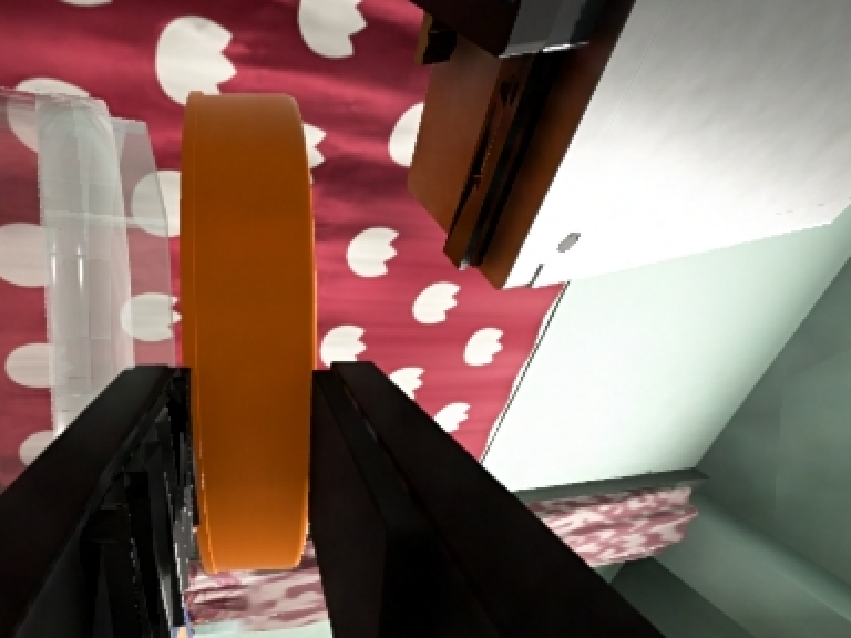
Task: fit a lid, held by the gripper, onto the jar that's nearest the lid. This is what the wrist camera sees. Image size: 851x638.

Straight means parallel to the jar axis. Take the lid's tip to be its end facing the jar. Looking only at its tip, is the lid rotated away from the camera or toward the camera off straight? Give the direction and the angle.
Away from the camera, 20°
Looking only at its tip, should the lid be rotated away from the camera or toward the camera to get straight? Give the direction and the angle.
Toward the camera, 20°
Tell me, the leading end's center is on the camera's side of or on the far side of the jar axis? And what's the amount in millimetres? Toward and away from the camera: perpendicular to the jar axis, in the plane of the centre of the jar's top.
Hard to tell from this view: somewhere between 15.0 mm to the camera's side and 3.0 mm to the far side. A closer look or another angle would help.
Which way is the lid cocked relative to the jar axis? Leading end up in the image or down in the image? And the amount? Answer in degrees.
1 deg down
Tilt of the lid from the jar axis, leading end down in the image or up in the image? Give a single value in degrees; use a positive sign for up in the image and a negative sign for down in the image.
-1
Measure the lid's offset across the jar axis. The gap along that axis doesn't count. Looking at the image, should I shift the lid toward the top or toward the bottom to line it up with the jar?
Shift it toward the bottom of the image.
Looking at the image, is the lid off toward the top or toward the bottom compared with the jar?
It's off toward the top of the image.
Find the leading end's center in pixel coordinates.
(207,349)
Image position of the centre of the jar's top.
(131,353)
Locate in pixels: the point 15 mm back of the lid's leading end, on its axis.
(264,347)
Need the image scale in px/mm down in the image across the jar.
4.0
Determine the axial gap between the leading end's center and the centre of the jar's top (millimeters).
19.6
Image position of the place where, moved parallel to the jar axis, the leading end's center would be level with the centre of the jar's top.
(132,349)
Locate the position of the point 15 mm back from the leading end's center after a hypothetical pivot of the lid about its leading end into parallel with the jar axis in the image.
(260,348)
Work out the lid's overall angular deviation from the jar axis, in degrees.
20
